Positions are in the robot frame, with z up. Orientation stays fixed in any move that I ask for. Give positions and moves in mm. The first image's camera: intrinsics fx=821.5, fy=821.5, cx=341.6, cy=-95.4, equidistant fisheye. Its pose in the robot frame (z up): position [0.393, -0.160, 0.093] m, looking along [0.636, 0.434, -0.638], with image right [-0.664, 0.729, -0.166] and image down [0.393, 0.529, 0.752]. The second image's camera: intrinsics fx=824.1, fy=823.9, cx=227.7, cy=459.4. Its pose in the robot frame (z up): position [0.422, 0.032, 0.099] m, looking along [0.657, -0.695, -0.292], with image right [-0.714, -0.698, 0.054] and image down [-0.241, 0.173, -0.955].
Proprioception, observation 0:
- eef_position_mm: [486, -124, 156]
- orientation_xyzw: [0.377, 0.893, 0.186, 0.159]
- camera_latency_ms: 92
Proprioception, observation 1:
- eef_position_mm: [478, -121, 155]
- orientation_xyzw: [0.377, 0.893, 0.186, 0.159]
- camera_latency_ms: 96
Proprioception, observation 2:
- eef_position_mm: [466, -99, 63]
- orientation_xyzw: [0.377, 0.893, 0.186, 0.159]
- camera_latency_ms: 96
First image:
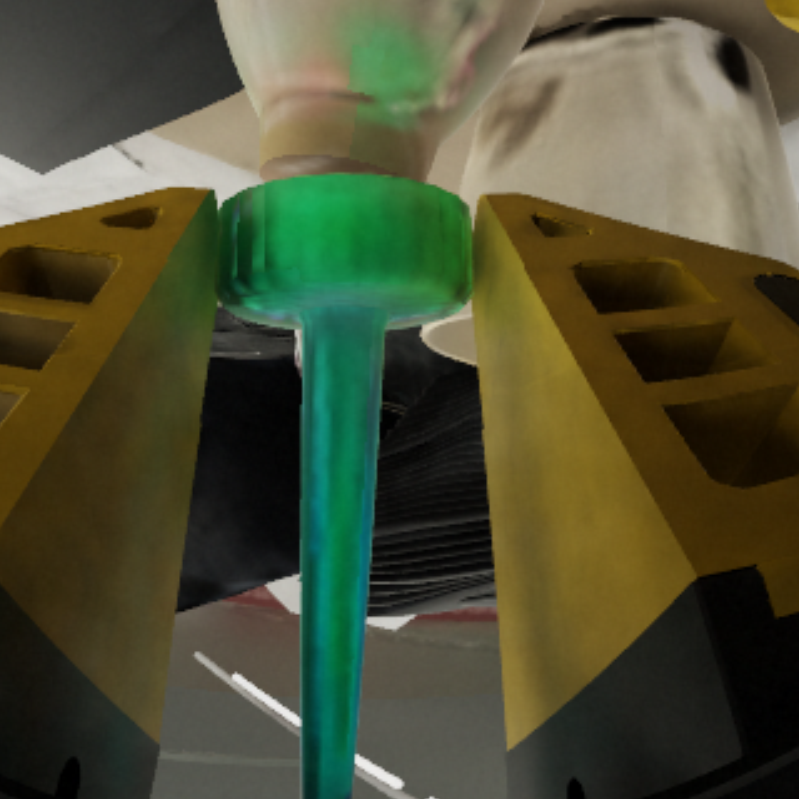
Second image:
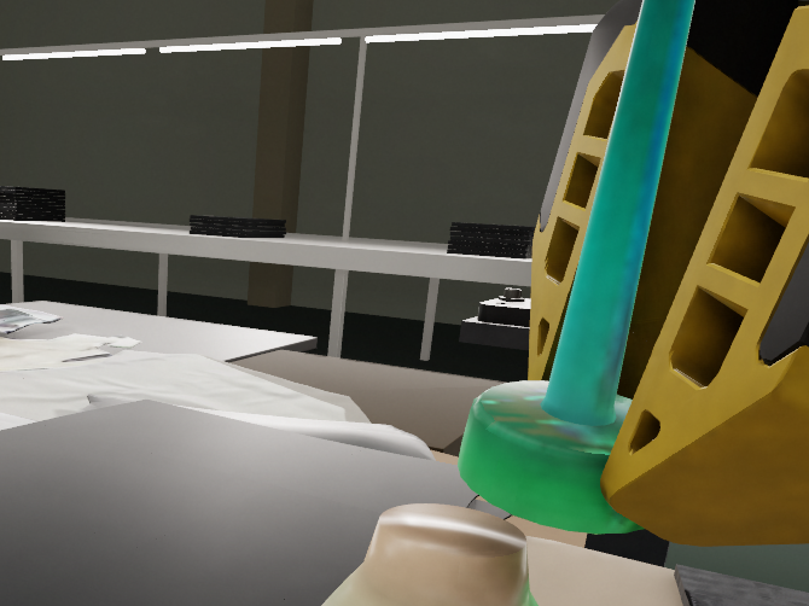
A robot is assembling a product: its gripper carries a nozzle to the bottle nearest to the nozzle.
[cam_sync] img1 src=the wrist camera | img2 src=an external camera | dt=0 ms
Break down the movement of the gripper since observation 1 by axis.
[-12, 22, -92]

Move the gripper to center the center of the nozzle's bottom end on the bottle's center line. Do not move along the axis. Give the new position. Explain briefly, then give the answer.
Now at [466, -99, 63]
Move by [13, 9, 0]
x: 466 + 13 = 479
y: -99 + 9 = -90
z: 63 + 0 = 63
Answer: [479, -90, 63]
